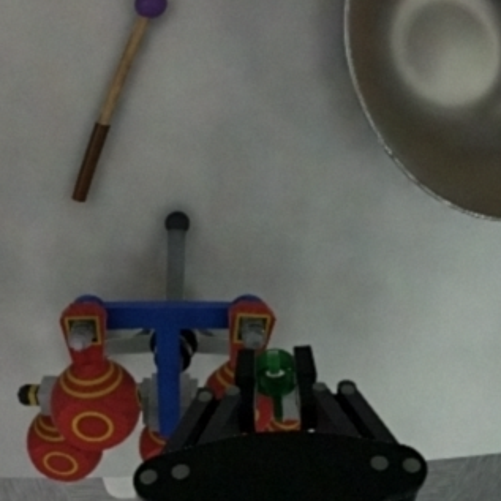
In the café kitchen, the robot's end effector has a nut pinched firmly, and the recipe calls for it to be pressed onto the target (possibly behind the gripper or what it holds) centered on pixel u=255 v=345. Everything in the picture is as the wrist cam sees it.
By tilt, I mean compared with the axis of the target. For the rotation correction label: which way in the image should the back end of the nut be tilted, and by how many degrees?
Right, 5°

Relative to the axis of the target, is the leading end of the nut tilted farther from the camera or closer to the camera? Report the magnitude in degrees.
5 deg closer

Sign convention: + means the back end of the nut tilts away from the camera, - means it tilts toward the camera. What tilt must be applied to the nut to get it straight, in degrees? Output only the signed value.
-5

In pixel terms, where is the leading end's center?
(274, 364)

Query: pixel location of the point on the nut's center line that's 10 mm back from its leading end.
(275, 380)

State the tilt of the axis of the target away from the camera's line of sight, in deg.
34

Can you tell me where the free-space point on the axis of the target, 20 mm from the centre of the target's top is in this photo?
(260, 372)

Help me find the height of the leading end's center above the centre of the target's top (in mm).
18.8

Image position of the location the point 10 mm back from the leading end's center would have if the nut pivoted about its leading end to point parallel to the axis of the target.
(277, 378)

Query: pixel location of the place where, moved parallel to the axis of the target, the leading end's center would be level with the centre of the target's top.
(268, 340)

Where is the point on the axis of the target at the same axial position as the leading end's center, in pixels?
(260, 370)
